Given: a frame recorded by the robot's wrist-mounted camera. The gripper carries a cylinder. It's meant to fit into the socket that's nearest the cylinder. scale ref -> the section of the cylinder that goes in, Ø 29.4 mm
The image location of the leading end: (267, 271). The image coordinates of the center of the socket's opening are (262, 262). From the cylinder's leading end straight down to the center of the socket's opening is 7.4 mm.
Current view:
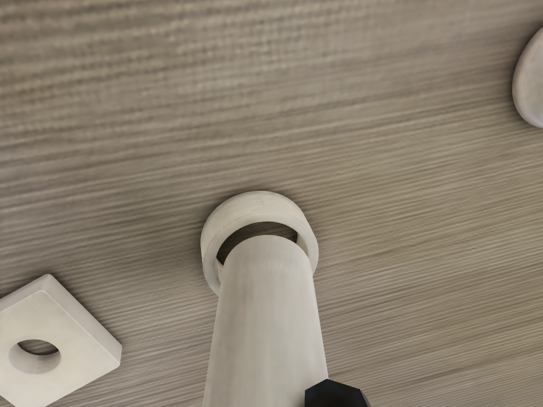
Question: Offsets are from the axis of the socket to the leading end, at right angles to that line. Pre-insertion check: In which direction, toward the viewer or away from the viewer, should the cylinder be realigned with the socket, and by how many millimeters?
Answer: Away from the viewer, 1 mm
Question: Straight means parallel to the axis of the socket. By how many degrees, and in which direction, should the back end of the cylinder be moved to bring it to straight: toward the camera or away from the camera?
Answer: 5°, away from the camera
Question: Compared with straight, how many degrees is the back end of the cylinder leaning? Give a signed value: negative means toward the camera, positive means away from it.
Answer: -5°
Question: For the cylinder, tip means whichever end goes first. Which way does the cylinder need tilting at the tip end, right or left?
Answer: Left
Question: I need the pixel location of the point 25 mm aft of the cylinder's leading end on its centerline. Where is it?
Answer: (267, 321)
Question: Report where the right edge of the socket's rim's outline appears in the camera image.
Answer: (307, 248)
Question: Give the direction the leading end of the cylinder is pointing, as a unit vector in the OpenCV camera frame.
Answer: [-0.01, -0.44, 0.90]
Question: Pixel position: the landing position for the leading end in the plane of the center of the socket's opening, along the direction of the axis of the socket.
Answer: (263, 259)
